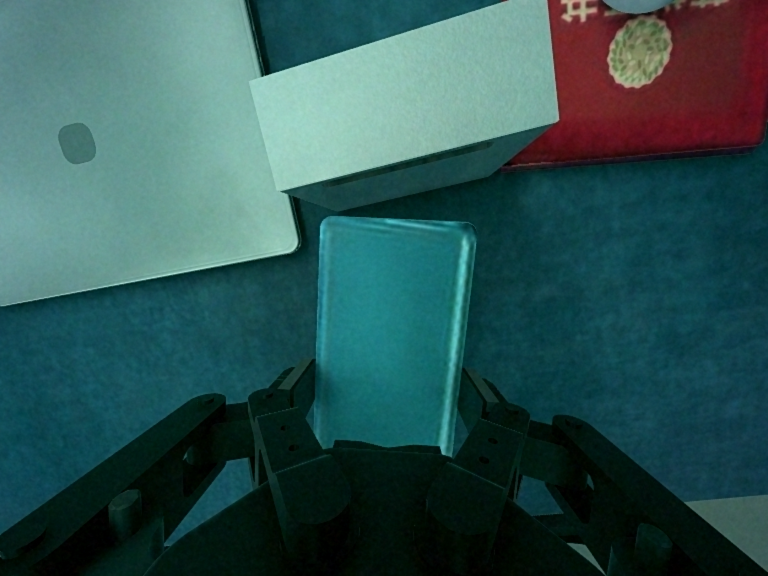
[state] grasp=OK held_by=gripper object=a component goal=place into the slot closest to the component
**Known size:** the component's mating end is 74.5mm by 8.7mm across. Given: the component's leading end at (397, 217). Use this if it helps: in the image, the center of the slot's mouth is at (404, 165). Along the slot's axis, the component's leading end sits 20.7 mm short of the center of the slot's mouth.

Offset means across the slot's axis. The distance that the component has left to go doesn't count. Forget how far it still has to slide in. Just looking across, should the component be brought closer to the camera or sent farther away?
closer
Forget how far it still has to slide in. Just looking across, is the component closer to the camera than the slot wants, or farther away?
farther away
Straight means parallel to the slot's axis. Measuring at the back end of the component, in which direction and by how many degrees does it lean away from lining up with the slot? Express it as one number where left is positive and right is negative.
+13°
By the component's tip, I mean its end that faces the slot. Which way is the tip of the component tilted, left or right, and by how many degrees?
Right, 13 degrees
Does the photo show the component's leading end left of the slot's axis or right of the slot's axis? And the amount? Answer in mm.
left, 7.6 mm
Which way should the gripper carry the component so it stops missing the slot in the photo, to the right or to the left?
It should carry it to the right.
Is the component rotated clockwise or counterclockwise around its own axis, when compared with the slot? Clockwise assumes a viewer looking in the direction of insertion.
clockwise
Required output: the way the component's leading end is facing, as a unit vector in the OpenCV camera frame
[0.03, -0.99, -0.17]
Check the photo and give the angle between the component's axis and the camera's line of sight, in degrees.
86°
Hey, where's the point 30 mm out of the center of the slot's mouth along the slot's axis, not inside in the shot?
(417, 234)
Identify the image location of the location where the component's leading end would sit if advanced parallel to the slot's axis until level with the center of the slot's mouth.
(388, 172)
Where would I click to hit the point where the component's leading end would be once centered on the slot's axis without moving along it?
(413, 213)
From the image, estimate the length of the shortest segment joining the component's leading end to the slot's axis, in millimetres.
8.5 mm
